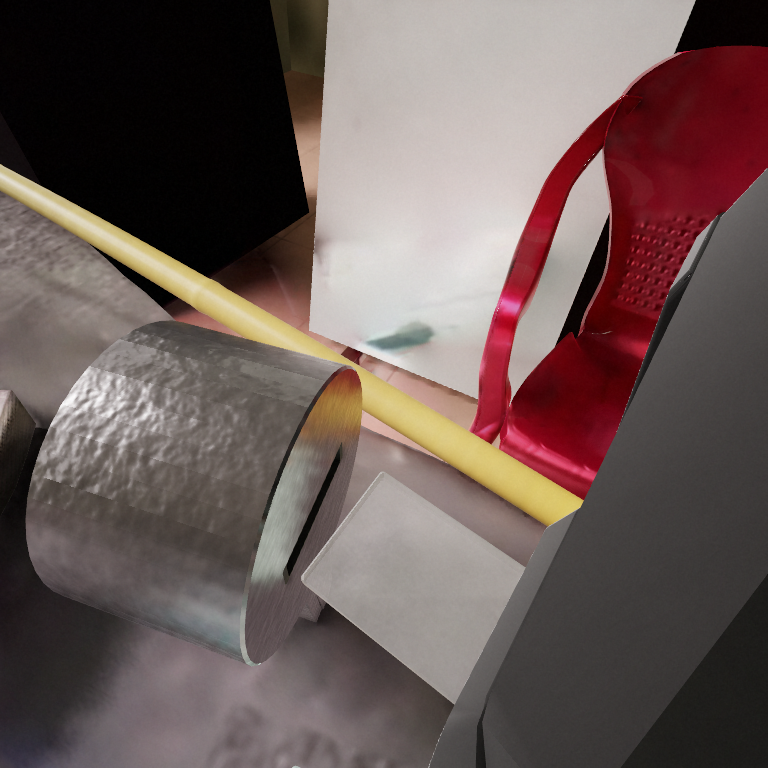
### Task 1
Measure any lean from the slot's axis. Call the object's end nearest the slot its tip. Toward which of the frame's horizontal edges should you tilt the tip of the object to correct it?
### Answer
Toward the bottom edge
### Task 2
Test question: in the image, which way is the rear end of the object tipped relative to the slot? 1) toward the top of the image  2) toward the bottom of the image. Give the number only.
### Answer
2
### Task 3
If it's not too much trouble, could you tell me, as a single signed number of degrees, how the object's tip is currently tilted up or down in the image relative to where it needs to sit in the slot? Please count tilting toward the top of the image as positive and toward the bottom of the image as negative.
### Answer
+18°
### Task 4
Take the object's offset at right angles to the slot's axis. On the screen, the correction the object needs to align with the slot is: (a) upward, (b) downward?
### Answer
(a) upward
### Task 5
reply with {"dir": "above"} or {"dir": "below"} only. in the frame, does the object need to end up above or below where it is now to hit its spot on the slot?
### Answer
{"dir": "above"}
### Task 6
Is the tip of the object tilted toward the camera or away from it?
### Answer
away
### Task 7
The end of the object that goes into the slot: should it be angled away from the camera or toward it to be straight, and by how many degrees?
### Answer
Toward the camera, 3°
